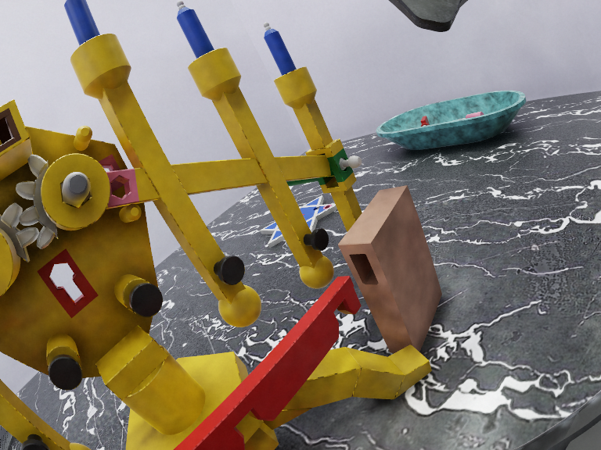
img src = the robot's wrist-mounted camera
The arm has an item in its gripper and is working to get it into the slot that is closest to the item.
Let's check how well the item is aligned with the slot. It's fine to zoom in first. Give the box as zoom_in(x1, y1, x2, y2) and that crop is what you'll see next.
zoom_in(230, 180, 440, 390)
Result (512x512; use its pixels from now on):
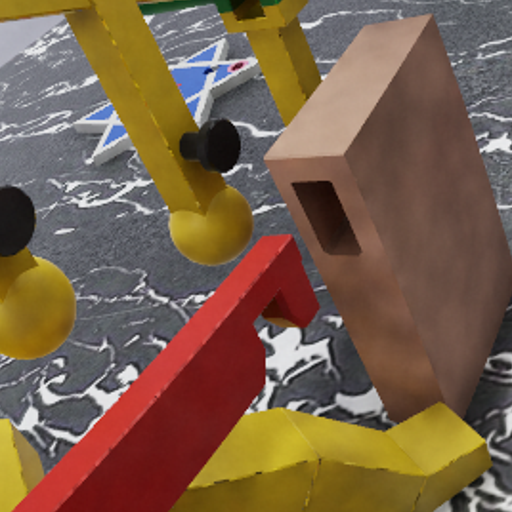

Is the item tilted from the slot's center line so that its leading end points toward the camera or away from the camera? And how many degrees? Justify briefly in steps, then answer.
Leading end at (293, 272)
30 mm back along its center line: (192, 400)
If it were straight, that would be at (195, 416)
The difference has a component of 9.4 px toward the camera
At about 2.69 px/mm, that's 9.4 / 2.69 = 3.5 mm
Its tail end leans asin(3.5 / 30) = 7° that way, so its leading end points away from the camera
Final answer: away, 7°

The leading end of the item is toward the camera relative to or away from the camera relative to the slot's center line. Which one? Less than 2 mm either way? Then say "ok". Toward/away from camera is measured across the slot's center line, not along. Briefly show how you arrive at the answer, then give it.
Leading end at (293, 272), slot at (328, 219)
Gap along the axis ≈ 16.0 mm
Pushed straight in, it lands at (335, 208)
Its miss has a component of 13.2 px toward the camera
Scale that way ≈ 3.66 px/mm
Offset = 13.2 / 3.66 = 3.6 mm
Final answer: toward

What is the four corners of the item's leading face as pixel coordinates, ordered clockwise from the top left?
(262, 235), (293, 233), (324, 308), (294, 308)

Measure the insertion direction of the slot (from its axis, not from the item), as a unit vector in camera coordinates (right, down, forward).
[0.54, -0.56, 0.63]

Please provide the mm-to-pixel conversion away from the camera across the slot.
3.6

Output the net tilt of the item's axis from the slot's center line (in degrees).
7°
